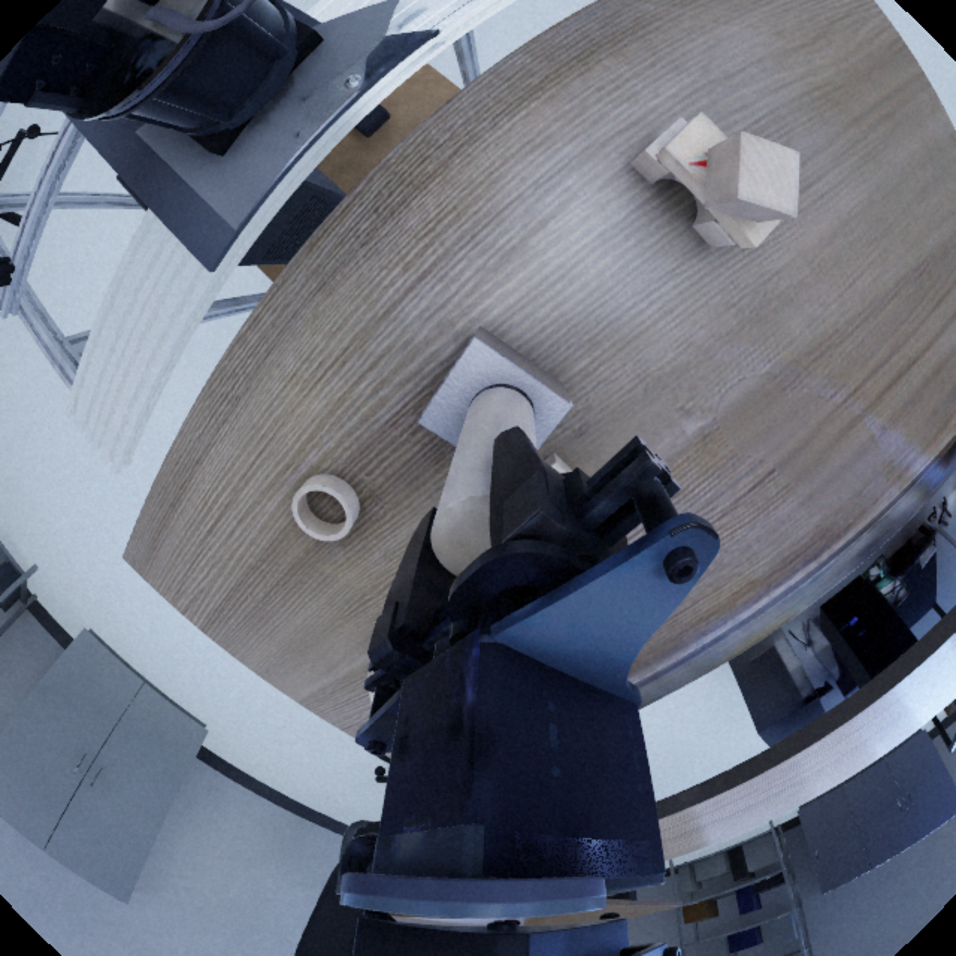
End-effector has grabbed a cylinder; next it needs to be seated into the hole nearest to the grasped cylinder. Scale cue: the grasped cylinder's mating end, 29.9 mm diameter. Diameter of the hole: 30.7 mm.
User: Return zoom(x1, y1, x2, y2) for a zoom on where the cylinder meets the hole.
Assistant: zoom(360, 350, 600, 590)
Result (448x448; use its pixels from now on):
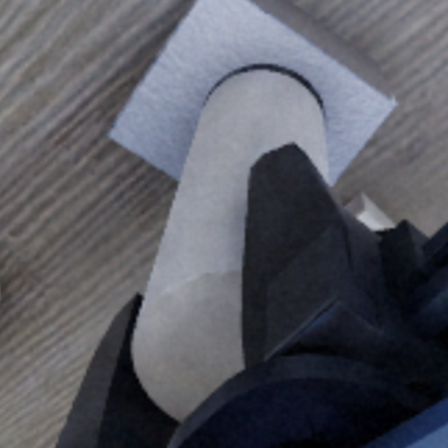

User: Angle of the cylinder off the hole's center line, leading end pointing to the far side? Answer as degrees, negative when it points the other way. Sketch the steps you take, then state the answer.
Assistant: If it were straight, the cylinder would be seen about 18° from end-on
It's seen about 21° from end-on
Its back end leans 21 - 18 = 3° to the far side, so its leading end points to the near side
Final answer: -3

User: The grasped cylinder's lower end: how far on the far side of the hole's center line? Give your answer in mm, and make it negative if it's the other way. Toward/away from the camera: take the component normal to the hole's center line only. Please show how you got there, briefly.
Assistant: Leading end at (261, 129), hole at (263, 125)
Gap along the axis ≈ 3.1 mm
Pushed straight in, it lands at (262, 125)
Its miss has a component of 0.9 px to the far side
Scale that way ≈ 3.92 px/mm
Offset = 0.9 / 3.92 = 0.2 mm
Final answer: 0.2

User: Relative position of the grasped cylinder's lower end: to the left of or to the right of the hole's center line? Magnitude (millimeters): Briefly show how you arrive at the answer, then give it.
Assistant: Leading end at (261, 129), hole at (263, 125)
Gap along the axis ≈ 3.1 mm
Pushed straight in, it lands at (262, 125)
Its miss has a component of 1.3 px left
Scale that way ≈ 4.14 px/mm
Offset = 1.3 / 4.14 = 0.3 mm
Final answer: left, 0.3 mm

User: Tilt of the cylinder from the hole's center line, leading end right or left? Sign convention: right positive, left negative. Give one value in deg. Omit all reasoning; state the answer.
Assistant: 1
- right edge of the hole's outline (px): (326, 129)
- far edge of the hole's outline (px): (260, 183)
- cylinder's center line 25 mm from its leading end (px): (256, 172)
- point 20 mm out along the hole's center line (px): (261, 153)
